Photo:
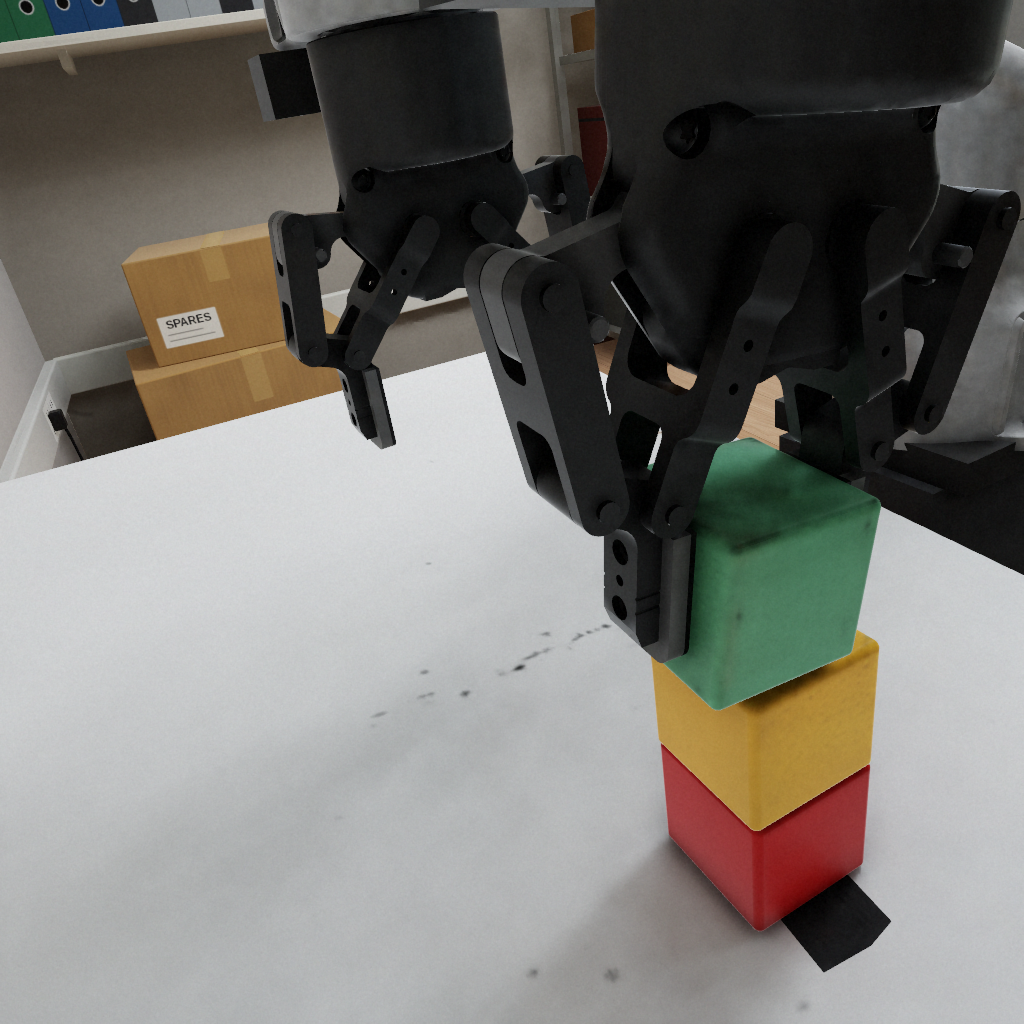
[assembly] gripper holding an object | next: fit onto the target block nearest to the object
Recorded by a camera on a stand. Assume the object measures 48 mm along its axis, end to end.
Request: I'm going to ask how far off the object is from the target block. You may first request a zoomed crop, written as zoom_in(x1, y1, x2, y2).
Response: zoom_in(410, 310, 960, 860)
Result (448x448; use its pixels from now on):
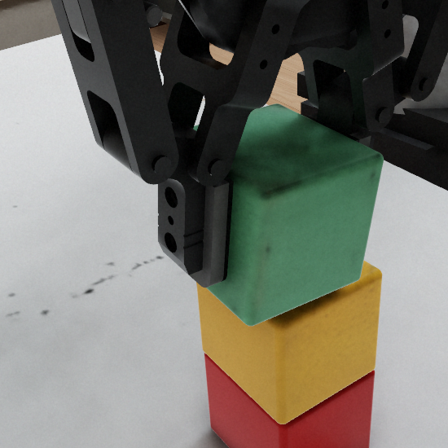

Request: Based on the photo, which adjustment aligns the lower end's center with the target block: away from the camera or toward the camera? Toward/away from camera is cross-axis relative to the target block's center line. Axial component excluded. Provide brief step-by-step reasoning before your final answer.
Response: Lower end at [258, 266], target block at [284, 263]
Gap along the axis ≈ 7.1 mm
Pushed straight on, it lands at [258, 282]
Its miss has a component of 19.6 px toward the camera
Scale that way ≈ 1.76 px/mm
Offset = 19.6 / 1.76 = 11.1 mm
Final answer: Away

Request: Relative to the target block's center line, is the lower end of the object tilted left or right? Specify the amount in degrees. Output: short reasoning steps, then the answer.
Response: Lower end at [258, 266]
30 mm back along its center line: [266, 190]
If it were straight, that would be at [255, 191]
The difference has a component of 10.4 px right
At about 3.21 px/mm, that's 10.4 / 3.21 = 3.2 mm
Its tail end leans asin(3.2 / 30) = 6° that way, so its lower end points left
Final answer: Left, 6°

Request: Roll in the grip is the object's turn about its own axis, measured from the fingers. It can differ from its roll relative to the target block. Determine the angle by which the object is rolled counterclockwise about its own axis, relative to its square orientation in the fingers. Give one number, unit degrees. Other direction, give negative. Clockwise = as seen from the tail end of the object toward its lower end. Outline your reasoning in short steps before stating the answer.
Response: Across its lower end, its midline runs from [202, 287] to [309, 245]
Square in the fingers, that would run from [202, 288] to [309, 245]
So it's rolled about 1° clockwise
Final answer: -1
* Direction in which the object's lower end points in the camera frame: [0.04, 0.88, 0.48]
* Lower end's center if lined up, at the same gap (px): [284, 247]
